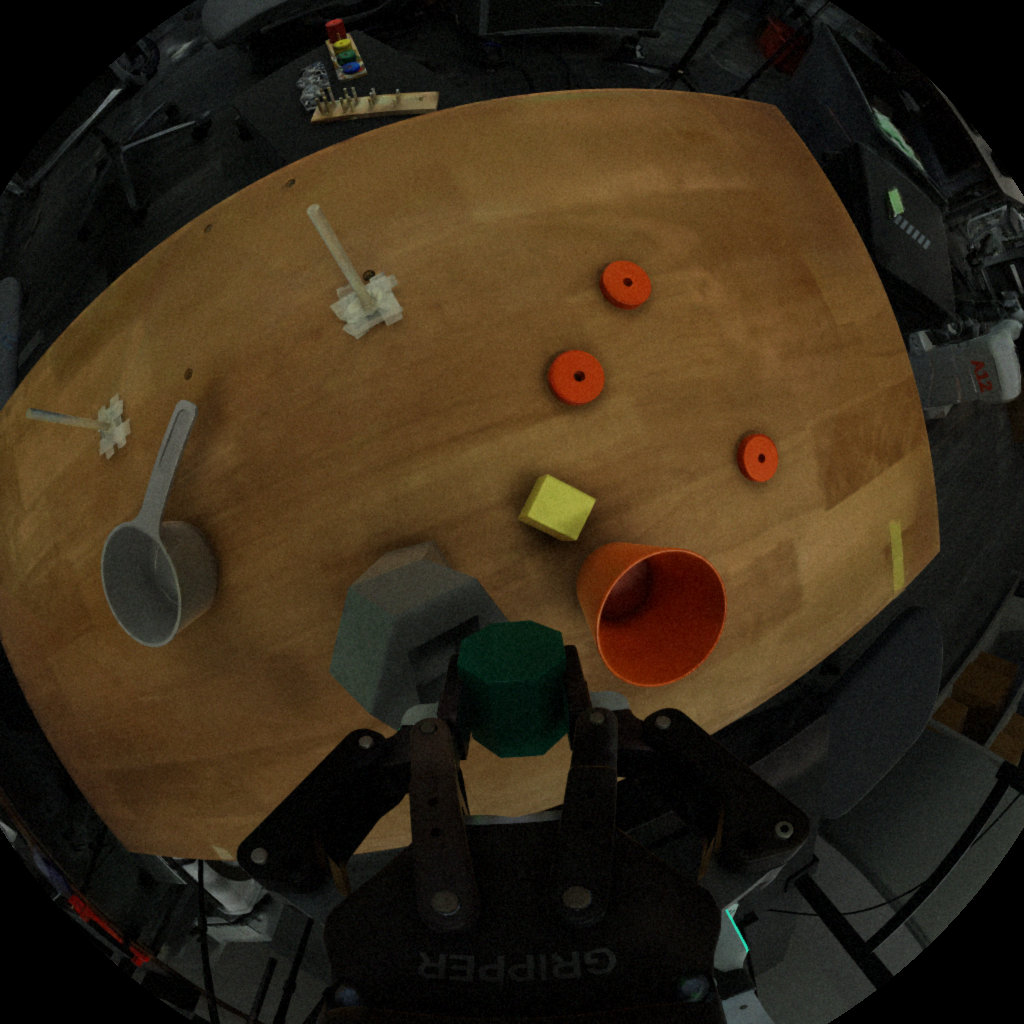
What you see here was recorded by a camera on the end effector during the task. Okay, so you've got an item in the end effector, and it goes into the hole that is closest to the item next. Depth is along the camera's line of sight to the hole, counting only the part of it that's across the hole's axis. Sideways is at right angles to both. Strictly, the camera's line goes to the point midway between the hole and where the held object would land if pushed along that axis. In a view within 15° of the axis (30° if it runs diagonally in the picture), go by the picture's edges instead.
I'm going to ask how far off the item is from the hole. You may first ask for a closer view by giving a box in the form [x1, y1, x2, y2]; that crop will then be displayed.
[290, 510, 580, 800]
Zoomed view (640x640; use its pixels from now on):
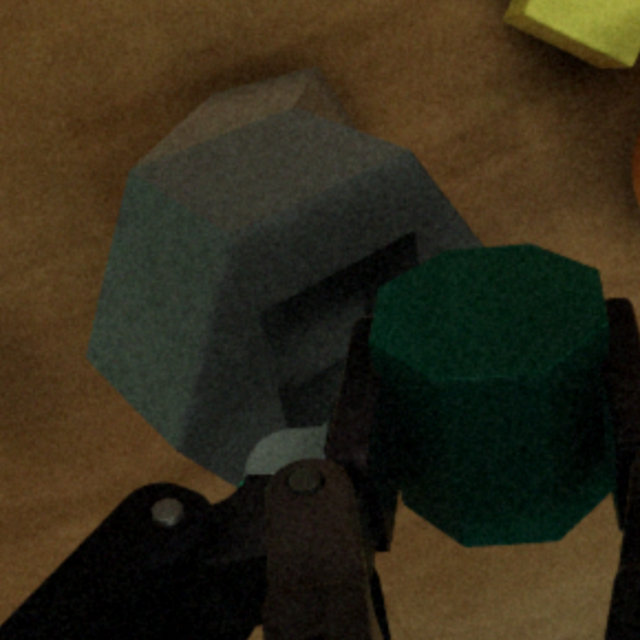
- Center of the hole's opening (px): [355, 350]
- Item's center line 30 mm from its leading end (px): [550, 419]
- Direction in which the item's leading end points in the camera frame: [-0.71, -0.12, 0.69]
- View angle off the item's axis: 50 deg
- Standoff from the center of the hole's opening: 22.4 mm
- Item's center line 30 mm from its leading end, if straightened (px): [553, 419]
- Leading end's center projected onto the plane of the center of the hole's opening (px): [348, 309]
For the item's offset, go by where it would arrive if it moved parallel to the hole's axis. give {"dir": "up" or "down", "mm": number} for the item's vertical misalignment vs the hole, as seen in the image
{"dir": "up", "mm": 6.5}
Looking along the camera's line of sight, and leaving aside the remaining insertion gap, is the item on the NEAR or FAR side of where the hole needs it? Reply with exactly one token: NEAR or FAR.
NEAR
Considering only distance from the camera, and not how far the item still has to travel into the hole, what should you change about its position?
Move it farther from the camera
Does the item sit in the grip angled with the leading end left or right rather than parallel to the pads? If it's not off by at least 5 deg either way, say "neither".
Left
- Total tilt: 2 deg
